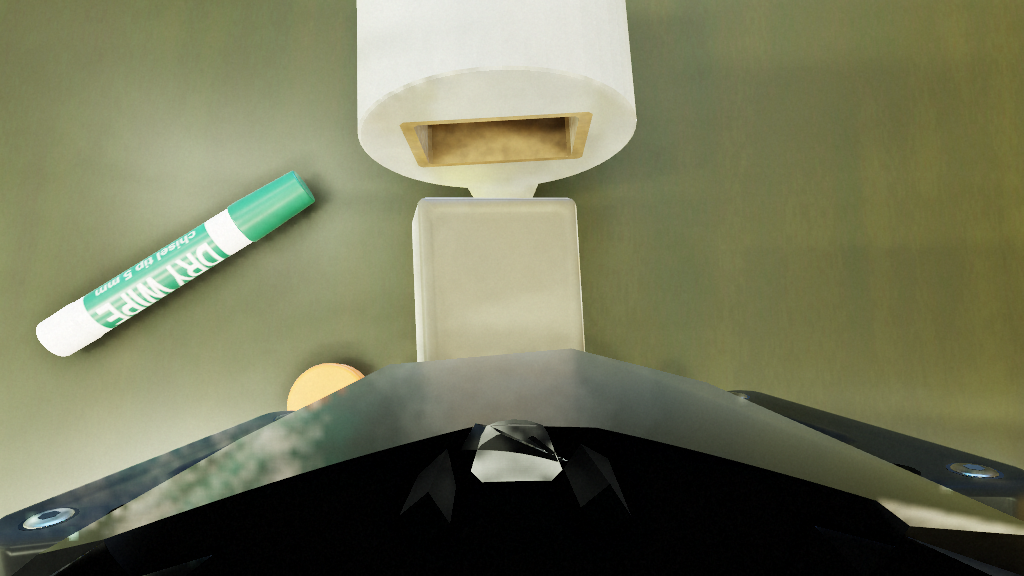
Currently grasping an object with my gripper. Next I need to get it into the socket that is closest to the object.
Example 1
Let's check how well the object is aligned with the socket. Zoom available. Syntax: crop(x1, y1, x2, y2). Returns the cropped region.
crop(290, 30, 710, 450)
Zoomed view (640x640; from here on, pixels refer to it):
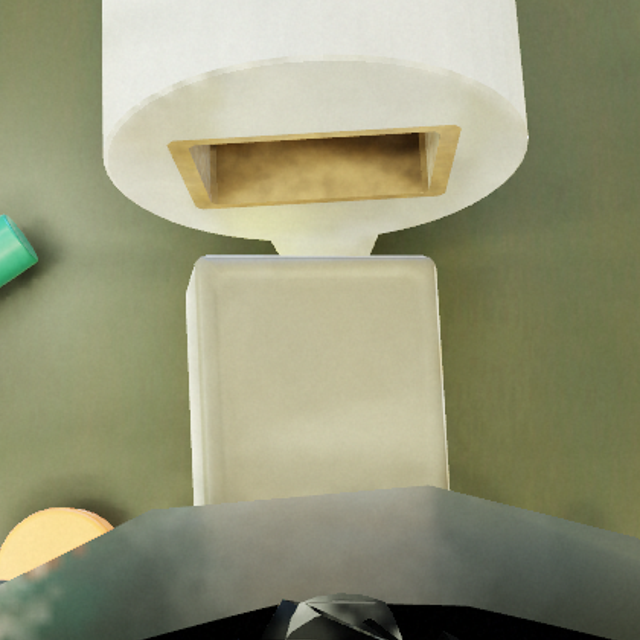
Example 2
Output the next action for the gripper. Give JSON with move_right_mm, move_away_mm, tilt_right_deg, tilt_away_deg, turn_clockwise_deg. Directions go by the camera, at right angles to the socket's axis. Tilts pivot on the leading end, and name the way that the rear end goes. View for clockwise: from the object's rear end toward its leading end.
{"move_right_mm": 3.4, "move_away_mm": -2.7, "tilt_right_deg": 0, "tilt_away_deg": -6, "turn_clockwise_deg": -14}
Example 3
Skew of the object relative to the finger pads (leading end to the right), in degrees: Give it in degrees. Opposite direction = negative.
0
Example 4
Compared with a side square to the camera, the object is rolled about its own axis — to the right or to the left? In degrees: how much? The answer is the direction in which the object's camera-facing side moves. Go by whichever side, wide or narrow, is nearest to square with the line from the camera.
right, 12 deg
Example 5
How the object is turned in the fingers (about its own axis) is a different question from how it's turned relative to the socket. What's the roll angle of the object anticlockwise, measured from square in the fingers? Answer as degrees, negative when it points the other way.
-13
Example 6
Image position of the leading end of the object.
(305, 270)
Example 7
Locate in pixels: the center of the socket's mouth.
(317, 171)
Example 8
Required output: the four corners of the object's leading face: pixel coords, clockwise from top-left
(195, 253), (436, 254), (394, 283), (186, 285)
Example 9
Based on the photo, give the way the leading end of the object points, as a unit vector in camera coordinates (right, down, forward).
[-0.05, -1.00, 0.07]
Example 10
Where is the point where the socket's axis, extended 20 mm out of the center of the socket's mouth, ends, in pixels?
(322, 266)
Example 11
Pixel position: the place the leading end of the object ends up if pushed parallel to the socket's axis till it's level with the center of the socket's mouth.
(300, 177)
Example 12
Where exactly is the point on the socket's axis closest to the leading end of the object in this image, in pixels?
(322, 265)
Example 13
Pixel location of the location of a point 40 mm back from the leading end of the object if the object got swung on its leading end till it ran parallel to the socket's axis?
(314, 470)
